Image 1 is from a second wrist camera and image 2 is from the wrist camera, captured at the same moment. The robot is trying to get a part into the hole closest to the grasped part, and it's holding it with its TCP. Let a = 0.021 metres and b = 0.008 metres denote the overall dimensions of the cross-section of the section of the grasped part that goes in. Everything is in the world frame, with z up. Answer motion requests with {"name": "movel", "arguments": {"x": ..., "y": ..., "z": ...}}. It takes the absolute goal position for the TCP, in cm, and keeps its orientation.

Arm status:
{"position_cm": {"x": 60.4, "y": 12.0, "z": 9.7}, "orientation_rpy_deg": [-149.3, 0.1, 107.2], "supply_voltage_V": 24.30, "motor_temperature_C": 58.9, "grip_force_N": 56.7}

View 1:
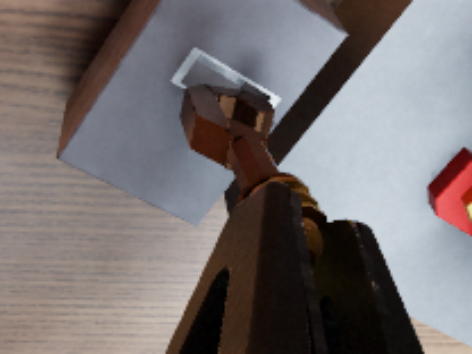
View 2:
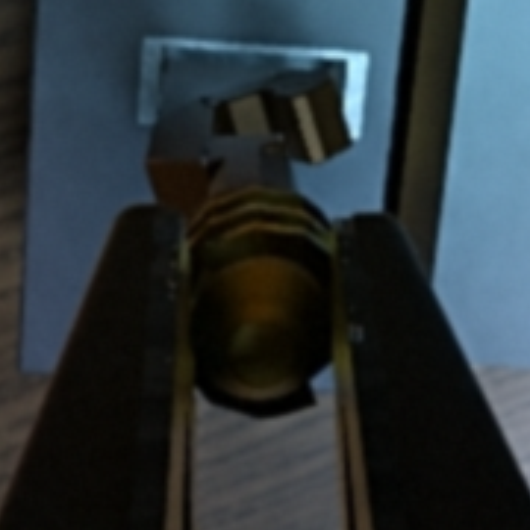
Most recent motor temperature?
58.9 C

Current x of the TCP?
60.4

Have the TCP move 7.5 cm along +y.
{"name": "movel", "arguments": {"x": 60.4, "y": 19.5, "z": 9.7}}
